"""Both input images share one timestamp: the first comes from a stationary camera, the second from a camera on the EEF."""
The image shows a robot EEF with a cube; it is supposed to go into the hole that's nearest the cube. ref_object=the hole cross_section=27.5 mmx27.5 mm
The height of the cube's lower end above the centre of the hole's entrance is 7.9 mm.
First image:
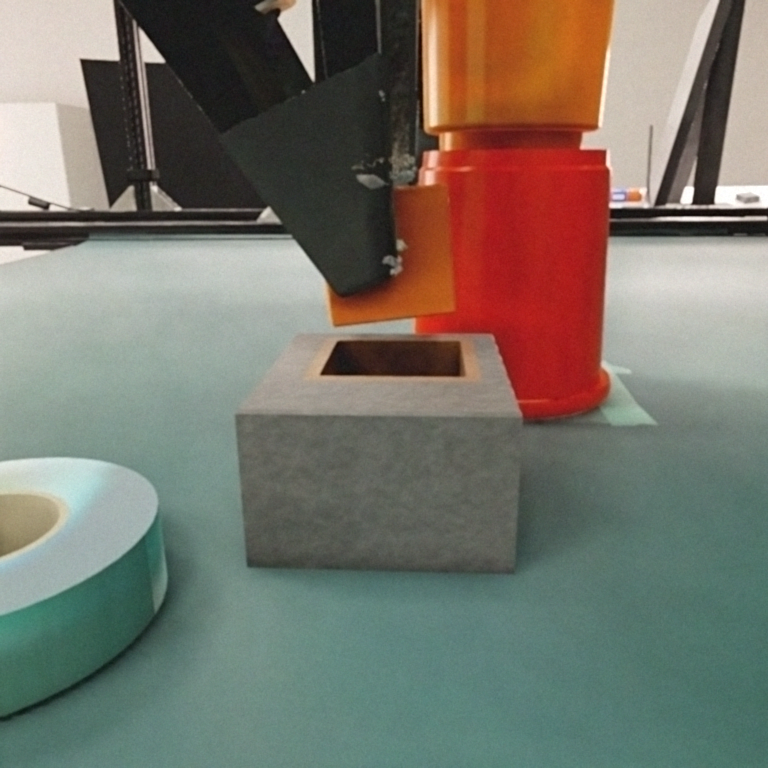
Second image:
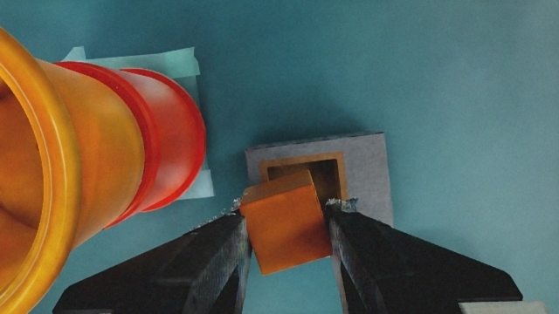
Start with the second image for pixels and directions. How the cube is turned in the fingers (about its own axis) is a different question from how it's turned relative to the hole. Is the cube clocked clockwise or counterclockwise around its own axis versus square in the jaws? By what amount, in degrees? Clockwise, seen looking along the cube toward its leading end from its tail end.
counterclockwise, 14.9°
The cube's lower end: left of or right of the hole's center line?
left
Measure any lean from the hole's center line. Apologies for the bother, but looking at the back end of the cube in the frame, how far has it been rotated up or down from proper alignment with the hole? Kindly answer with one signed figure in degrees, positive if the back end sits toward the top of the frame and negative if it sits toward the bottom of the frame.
-5.2°
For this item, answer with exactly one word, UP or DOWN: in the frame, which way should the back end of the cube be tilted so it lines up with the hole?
UP
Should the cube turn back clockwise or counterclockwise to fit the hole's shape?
clockwise
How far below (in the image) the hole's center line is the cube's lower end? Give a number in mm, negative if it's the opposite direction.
3
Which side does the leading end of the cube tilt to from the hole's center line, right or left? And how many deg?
right, 0.8°
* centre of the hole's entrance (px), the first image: (395, 356)
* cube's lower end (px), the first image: (387, 311)
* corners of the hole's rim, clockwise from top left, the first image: (337, 340), (460, 340), (466, 377), (318, 375)
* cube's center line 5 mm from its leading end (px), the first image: (385, 287)
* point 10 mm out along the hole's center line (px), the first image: (395, 308)
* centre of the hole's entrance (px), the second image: (305, 198)
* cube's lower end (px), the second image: (286, 209)
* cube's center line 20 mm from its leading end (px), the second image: (286, 226)
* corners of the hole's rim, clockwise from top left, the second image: (265, 167), (337, 158), (345, 228), (274, 237)
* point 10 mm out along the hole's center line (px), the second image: (307, 202)
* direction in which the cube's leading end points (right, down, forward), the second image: [0.01, -0.16, 0.99]
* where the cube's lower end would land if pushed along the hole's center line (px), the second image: (286, 205)
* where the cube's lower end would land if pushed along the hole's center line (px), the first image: (388, 347)
